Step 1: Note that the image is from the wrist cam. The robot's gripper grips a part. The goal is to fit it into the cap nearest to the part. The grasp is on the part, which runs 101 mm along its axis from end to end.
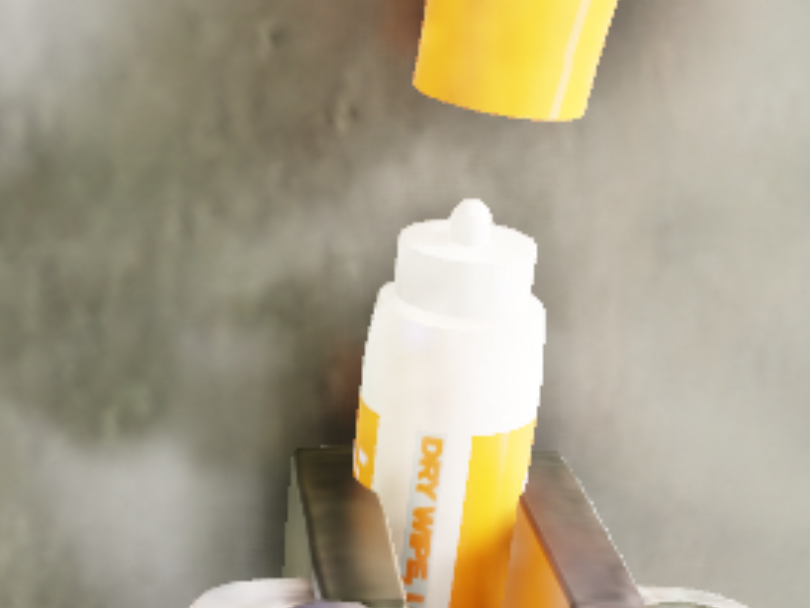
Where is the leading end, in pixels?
[473, 199]

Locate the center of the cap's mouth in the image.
[498, 97]

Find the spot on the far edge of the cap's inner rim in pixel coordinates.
[501, 83]

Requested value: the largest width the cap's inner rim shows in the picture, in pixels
156

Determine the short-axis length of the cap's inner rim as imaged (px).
29

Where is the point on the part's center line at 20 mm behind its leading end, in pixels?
[447, 398]

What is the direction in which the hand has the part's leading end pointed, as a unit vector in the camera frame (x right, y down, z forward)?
[0.04, -0.88, -0.47]

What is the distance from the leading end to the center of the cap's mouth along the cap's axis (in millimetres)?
9

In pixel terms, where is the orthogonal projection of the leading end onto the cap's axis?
[475, 199]
